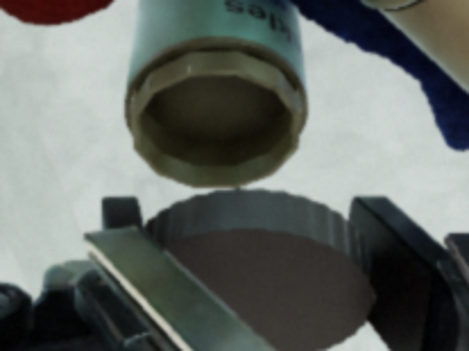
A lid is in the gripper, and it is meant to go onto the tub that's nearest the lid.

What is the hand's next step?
Shift the lid 7 mm left and 4 mm farther from the camera. Then slide it straight on.
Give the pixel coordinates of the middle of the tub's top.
[214, 135]
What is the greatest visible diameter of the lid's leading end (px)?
238
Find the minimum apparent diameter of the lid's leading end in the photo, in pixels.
137
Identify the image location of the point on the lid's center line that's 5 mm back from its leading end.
[247, 283]
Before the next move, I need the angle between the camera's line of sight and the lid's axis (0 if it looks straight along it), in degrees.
54.2
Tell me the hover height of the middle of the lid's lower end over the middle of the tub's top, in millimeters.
42
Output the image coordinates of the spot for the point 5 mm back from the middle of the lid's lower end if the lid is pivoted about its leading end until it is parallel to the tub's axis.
[247, 283]
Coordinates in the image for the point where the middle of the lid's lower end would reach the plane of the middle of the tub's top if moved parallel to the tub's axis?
[243, 123]
